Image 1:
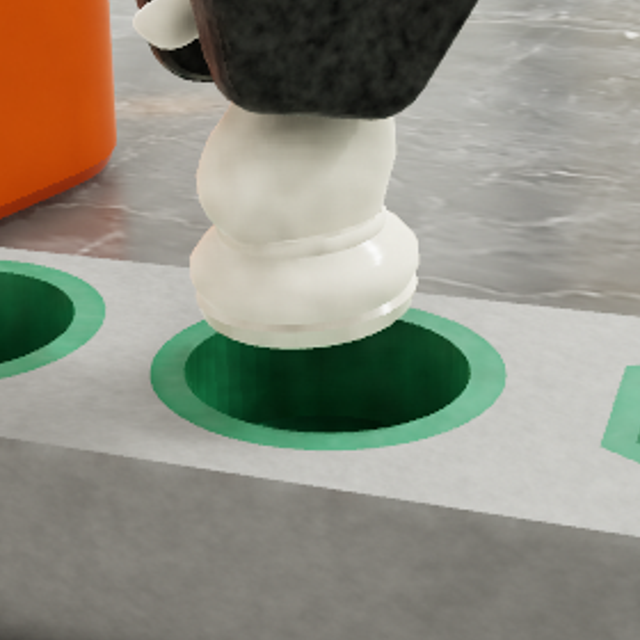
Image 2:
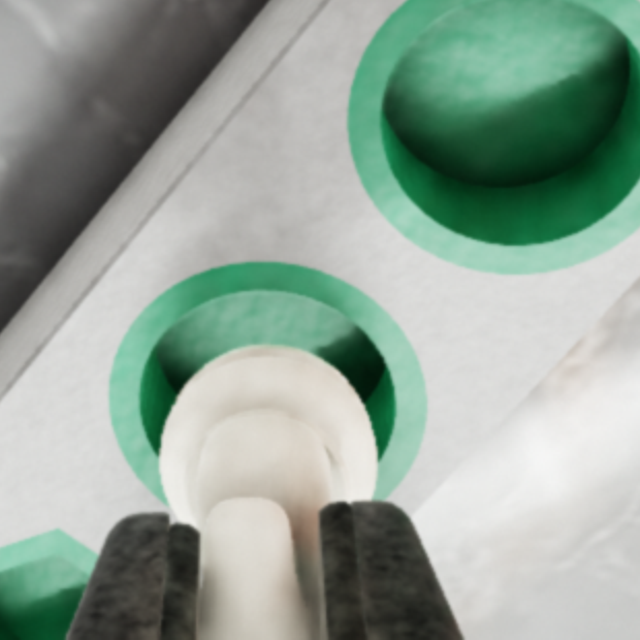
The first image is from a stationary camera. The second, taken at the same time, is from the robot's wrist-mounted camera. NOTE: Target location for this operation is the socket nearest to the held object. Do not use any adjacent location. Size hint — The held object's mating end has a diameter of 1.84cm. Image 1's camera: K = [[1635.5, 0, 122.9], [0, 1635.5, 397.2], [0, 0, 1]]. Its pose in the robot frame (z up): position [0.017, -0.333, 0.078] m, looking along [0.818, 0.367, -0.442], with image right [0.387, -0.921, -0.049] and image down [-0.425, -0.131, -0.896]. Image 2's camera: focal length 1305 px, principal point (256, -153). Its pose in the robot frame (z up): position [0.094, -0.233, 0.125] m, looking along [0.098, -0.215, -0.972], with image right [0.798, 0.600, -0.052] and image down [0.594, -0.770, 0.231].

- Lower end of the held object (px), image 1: (306, 305)
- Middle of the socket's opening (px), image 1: (325, 367)
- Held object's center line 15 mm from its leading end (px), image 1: (294, 130)
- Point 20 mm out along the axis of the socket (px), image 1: (327, 135)
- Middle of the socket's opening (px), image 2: (266, 405)
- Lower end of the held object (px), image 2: (269, 431)
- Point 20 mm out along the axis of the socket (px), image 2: (255, 572)
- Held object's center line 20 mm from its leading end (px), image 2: (260, 598)
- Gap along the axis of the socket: 5.6 mm
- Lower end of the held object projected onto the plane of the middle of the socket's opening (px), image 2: (272, 391)
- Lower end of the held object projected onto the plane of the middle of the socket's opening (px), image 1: (306, 367)
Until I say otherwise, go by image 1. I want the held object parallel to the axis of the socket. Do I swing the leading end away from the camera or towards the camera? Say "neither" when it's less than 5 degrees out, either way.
neither
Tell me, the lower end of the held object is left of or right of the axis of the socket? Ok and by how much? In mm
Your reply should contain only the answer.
Left, 1.6 mm
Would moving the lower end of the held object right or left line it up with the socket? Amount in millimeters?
Right, 1.6 mm
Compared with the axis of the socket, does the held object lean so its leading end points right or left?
Right
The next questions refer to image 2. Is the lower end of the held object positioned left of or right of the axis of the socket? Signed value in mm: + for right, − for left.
0.4
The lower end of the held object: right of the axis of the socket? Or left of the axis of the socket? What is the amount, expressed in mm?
Right, 0.4 mm
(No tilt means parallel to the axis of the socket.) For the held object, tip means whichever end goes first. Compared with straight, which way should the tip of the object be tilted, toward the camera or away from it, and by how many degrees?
Toward the camera, 3.9°
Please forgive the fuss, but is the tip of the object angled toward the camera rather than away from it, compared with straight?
No
